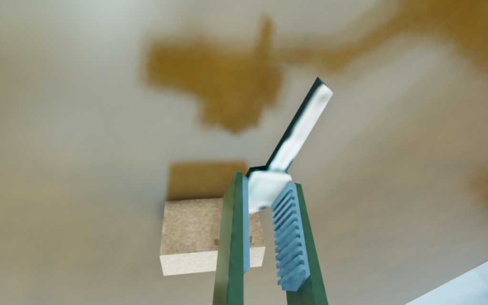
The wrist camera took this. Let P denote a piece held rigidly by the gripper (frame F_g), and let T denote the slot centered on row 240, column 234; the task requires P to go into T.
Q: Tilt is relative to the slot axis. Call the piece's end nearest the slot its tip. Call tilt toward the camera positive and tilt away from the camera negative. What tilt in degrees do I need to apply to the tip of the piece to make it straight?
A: +4°
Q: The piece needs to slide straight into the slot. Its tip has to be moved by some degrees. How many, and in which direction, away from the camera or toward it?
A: 4 degrees, toward the camera.
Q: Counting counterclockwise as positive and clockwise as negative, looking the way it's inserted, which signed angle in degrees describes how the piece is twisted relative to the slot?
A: 3°
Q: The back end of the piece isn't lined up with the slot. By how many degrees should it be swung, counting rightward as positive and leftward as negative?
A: -14°
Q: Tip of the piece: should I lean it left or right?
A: Right.
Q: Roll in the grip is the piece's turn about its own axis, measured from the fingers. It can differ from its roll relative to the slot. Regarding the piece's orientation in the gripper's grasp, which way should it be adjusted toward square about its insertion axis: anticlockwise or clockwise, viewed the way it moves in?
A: Clockwise
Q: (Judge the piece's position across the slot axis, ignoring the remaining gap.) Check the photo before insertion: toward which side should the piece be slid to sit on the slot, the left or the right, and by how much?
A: The left, 6.8 mm
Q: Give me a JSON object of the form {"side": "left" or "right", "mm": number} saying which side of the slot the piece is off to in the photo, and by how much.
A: {"side": "right", "mm": 6.8}
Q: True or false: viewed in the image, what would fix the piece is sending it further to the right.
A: False
